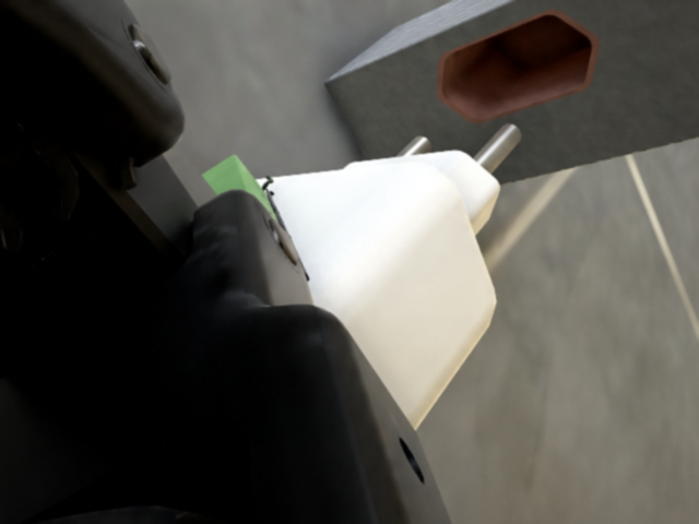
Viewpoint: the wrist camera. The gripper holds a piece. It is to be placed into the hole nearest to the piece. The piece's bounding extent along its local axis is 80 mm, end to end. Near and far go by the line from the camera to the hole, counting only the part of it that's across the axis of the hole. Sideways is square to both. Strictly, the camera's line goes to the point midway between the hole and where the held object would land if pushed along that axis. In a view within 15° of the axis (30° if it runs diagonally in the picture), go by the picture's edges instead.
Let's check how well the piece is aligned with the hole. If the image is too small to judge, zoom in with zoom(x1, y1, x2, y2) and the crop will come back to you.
zoom(269, 0, 699, 430)
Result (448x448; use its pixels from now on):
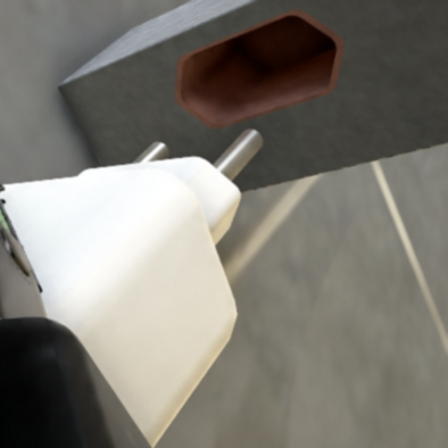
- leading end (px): (204, 145)
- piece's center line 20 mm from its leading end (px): (145, 206)
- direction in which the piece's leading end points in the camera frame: [0.54, -0.56, 0.62]
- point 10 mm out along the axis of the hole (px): (229, 97)
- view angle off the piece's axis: 40°
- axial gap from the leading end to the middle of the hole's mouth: 21.6 mm
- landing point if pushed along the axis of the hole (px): (255, 90)
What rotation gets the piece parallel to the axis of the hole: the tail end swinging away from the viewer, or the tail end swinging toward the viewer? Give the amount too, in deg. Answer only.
0°
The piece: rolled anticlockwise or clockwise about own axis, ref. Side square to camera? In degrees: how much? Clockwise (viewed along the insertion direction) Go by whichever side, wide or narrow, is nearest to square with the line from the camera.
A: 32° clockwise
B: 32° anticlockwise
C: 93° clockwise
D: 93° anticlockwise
A
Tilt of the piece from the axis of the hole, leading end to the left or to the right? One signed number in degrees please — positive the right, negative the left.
1
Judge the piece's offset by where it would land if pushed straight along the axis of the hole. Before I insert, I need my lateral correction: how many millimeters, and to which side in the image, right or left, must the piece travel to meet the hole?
2.6 mm, left
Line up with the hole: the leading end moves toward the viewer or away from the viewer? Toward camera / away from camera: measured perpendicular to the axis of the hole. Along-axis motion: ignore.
toward
